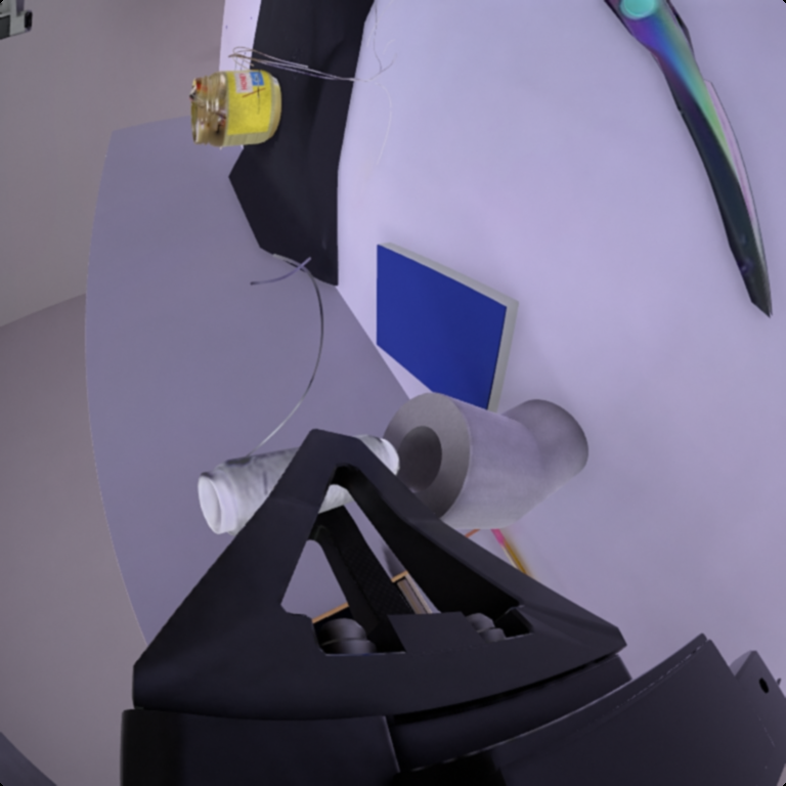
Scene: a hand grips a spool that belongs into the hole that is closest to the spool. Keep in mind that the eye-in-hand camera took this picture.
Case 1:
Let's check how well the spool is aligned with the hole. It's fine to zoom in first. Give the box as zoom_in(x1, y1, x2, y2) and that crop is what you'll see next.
zoom_in(160, 240, 530, 610)
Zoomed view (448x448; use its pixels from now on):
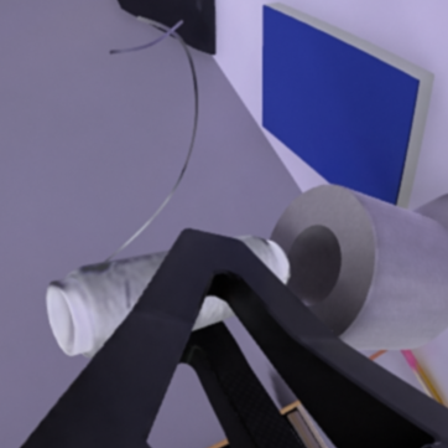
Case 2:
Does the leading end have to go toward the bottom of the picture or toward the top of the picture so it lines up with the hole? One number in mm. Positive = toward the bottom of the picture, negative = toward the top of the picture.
-2.5
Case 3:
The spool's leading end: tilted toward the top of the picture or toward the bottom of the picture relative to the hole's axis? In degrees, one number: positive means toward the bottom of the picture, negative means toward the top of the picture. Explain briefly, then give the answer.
Leading end at [269, 266]
50 mm back along its center line: [96, 311]
If it were straight, that would be at [82, 227]
The difference has a component of 75.2 px toward the bottom of the picture
At about 4.88 px/mm, that's 75.2 / 4.88 = 15.4 mm
Its rear end leans asin(15.4 / 50) = 18° that way, so its leading end points toward the top of the picture
=> -18
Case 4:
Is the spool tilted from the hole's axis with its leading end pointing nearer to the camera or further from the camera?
further
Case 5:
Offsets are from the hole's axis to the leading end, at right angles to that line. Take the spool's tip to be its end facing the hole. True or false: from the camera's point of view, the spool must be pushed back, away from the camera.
False
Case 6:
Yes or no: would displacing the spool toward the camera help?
Yes
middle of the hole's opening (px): [311, 264]
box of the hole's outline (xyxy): [285, 224, 341, 305]
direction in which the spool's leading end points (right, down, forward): [0.65, -0.06, 0.75]
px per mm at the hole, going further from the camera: 2.7
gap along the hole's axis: 3.0 mm
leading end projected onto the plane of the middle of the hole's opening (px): [278, 268]
